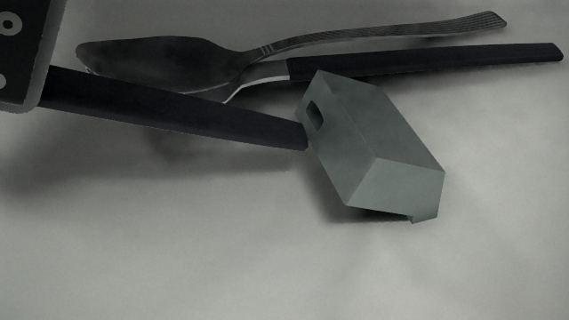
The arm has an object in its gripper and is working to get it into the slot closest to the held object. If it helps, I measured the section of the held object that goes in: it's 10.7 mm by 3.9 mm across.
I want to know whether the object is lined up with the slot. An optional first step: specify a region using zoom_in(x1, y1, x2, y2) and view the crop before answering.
zoom_in(210, 50, 390, 230)
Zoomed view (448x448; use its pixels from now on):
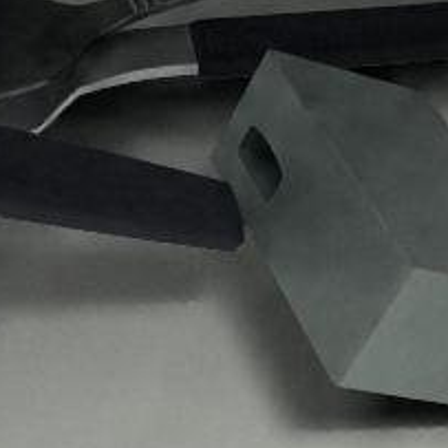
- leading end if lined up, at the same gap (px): [254, 160]
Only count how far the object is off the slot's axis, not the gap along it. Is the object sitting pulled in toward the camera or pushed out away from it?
Pushed out away from the camera, 0.8 mm.
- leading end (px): [238, 218]
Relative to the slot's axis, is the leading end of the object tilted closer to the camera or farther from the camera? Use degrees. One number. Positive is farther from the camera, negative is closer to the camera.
0
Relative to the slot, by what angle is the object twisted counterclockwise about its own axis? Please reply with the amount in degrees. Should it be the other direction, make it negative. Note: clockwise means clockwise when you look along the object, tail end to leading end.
-16
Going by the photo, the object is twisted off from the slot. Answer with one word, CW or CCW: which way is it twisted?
CW
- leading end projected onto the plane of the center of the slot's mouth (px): [244, 219]
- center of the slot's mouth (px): [260, 161]
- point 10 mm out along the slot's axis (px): [193, 145]
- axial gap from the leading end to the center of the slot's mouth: 0.9 mm
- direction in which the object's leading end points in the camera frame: [0.85, 0.16, 0.50]
